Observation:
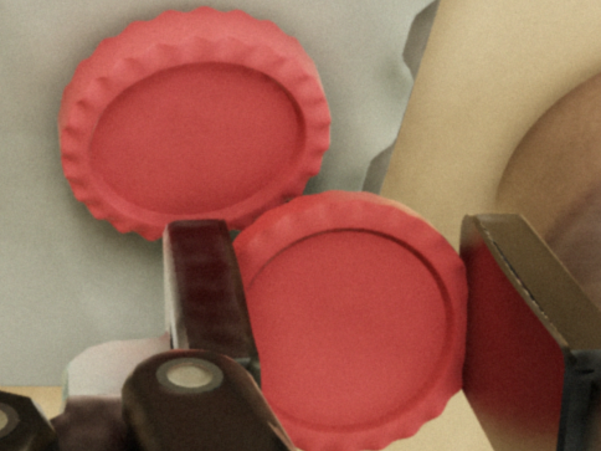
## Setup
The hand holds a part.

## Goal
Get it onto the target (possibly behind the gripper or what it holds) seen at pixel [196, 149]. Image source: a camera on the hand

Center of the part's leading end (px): (334, 315)
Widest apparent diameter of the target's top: 274 px
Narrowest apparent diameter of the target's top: 200 px
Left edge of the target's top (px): (64, 181)
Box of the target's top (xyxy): [60, 40, 330, 245]
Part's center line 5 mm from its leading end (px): (342, 329)
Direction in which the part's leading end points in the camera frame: [0.03, -0.27, 0.96]
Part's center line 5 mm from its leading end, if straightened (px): (343, 346)
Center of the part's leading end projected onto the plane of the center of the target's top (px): (318, 254)

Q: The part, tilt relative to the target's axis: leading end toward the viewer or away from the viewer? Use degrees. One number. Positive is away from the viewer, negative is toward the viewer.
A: 29

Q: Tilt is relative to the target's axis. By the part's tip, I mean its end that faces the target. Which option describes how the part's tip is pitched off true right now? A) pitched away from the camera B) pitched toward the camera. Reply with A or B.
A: A

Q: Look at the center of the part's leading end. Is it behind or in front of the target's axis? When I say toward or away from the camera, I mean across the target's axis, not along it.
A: Behind

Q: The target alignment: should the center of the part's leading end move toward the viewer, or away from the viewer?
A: Toward
